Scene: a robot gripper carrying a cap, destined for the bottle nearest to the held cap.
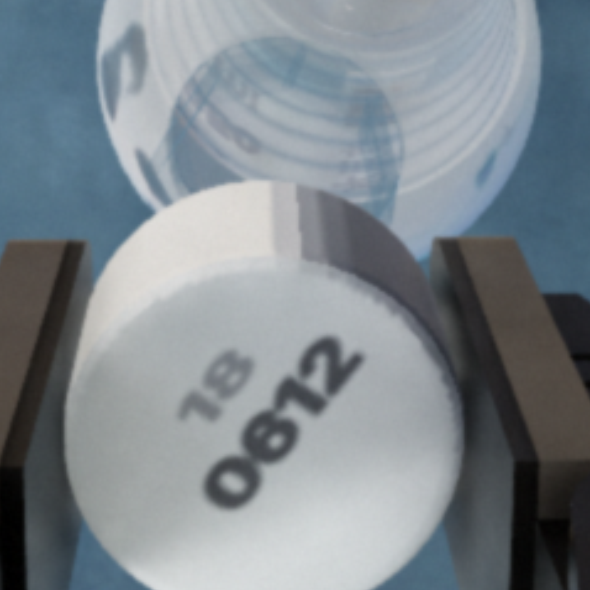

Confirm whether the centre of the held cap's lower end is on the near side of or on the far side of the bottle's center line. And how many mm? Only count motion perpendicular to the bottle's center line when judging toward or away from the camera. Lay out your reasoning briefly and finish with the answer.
Leading end at [262, 342], bottle at [266, 198]
Gap along the axis ≈ 21.4 mm
Pushed straight on, it lands at [294, 235]
Its miss has a component of 26.1 px to the far side
Scale that way ≈ 9.25 px/mm
Offset = 26.1 / 9.25 = 2.8 mm
Final answer: far side, 2.8 mm
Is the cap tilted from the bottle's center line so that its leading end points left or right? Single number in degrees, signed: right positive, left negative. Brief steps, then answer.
Leading end at [262, 342]
10 mm back along its center line: [263, 405]
If it were straight, that would be at [243, 405]
The difference has a component of 19.3 px right
At about 12.72 px/mm, that's 19.3 / 12.72 = 1.5 mm
Its back end leans asin(1.5 / 10) = 9° that way, so its leading end points left
Final answer: -9
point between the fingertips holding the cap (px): [262, 376]
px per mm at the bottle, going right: 10.0
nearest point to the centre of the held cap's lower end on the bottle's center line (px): [230, 298]
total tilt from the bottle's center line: 9 deg
